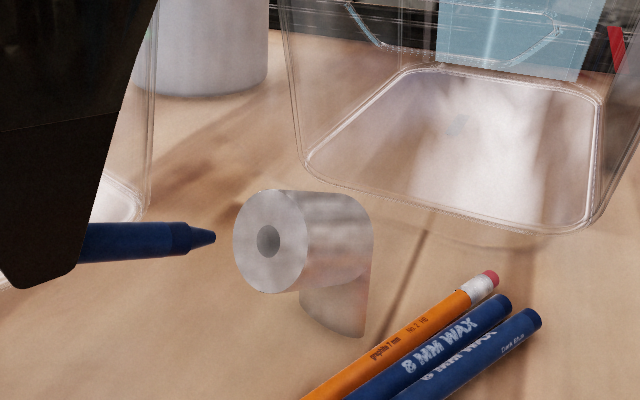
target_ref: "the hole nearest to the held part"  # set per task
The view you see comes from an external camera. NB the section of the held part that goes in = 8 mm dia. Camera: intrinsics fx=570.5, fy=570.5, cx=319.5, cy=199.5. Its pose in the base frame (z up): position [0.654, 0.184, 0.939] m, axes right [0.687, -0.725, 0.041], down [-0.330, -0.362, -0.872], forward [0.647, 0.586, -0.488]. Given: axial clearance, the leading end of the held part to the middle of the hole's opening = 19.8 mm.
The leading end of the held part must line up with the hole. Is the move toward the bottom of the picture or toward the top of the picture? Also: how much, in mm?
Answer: 1.6 mm down
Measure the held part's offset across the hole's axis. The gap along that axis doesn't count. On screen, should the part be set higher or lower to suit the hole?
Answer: lower
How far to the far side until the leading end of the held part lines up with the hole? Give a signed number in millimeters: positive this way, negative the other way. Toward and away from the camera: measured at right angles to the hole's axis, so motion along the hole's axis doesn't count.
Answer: +0.2
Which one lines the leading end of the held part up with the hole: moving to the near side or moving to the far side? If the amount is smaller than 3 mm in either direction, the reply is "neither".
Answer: neither
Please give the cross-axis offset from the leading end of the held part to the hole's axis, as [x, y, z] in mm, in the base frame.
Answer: [-0.6, -0.5, -1.4]
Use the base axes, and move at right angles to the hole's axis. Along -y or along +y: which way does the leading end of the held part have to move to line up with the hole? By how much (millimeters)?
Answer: 0.5 mm -y
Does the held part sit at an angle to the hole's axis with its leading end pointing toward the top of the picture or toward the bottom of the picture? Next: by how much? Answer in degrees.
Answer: 1° up
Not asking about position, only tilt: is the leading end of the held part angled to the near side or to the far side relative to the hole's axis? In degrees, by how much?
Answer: 1° to the near side
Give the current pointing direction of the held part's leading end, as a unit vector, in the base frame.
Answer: [0.93, -0.01, -0.36]
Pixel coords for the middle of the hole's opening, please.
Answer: [268, 241]
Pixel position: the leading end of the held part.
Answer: [212, 237]
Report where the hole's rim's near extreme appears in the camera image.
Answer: [280, 241]
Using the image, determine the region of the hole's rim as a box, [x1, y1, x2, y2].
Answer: [256, 225, 280, 257]
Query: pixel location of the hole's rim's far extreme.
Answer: [256, 241]
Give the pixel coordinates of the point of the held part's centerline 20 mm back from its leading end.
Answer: [141, 240]
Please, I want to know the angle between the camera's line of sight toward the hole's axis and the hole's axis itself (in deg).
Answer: 44
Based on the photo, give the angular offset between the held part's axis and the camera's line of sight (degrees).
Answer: 50
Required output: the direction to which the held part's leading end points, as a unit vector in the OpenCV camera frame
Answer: [0.63, 0.01, 0.78]
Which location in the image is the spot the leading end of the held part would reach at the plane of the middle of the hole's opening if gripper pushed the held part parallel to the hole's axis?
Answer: [268, 235]
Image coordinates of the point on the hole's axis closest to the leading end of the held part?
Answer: [212, 243]
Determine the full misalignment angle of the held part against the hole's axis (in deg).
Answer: 1
